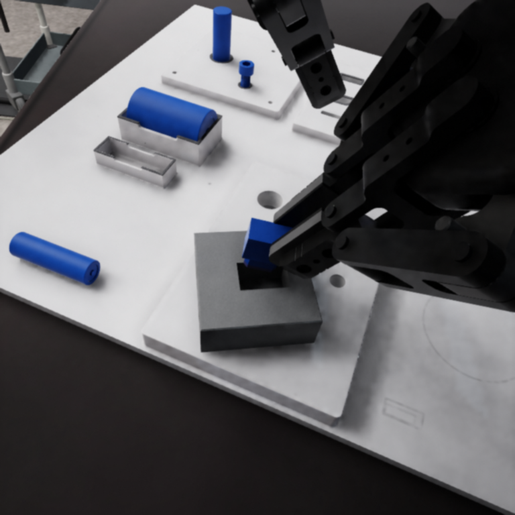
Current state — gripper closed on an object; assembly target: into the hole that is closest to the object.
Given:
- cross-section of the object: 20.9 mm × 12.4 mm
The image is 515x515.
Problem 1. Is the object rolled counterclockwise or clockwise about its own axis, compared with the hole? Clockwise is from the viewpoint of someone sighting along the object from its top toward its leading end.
clockwise
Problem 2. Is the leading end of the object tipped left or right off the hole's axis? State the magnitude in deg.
left, 8°
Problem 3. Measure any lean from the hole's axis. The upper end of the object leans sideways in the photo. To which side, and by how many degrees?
Right, 8°
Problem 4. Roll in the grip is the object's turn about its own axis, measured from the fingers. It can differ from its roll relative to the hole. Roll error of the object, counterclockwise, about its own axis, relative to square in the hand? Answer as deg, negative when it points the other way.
0
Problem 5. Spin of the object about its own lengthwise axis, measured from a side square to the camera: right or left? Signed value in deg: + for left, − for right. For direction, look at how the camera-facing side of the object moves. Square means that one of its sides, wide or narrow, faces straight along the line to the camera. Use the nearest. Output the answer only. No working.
-12
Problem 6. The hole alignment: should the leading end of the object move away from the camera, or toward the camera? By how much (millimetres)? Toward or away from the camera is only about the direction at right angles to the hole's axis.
toward, 4.6 mm
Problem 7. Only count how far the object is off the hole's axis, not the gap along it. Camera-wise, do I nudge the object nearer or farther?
nearer
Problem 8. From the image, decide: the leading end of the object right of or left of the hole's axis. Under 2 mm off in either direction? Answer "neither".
left
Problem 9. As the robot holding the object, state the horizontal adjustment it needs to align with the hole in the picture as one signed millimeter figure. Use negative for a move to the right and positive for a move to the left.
-2.7 mm
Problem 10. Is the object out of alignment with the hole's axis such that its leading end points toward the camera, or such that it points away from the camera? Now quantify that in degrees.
away, 3°
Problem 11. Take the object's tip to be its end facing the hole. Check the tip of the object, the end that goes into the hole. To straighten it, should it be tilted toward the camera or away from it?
Toward the camera
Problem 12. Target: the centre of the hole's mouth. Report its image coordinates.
[263, 274]
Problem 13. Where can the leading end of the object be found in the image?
[259, 263]
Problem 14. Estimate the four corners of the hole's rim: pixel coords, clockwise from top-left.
[236, 262], [285, 260], [291, 287], [240, 290]
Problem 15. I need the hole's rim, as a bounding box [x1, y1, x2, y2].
[236, 260, 291, 290]
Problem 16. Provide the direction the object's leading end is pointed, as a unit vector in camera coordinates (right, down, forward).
[-0.21, 0.55, 0.81]
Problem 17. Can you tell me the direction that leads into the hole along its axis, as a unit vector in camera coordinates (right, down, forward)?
[-0.09, 0.62, 0.78]
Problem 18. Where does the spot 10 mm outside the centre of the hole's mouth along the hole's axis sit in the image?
[265, 262]
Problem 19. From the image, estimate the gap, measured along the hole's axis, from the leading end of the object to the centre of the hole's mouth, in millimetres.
3.0 mm
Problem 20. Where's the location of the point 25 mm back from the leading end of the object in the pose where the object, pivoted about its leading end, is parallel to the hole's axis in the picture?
[265, 230]
